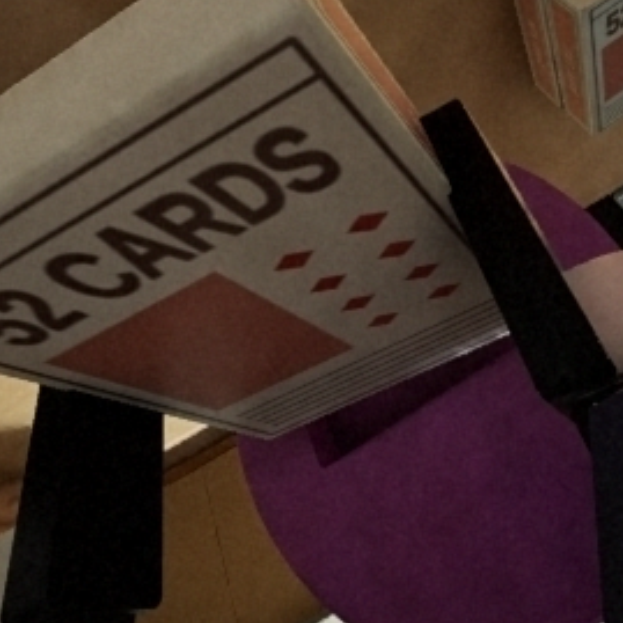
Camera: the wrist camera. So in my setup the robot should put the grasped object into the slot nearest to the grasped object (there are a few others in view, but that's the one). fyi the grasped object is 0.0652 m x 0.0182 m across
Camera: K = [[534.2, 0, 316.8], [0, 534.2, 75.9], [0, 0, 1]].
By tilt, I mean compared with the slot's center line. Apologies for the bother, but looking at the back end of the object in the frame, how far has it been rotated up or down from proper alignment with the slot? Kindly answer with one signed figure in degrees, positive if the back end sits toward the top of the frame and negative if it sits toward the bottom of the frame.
+4°
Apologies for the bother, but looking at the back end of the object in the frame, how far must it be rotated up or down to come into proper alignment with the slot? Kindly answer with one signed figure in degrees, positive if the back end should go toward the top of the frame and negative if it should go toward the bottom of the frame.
-4°
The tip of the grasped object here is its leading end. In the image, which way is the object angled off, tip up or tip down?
Tip down
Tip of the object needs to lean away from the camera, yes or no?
Yes
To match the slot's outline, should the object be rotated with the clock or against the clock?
against
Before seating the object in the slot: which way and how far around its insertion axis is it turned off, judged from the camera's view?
clockwise 8°
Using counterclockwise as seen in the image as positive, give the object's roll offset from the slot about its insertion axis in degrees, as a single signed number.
-8
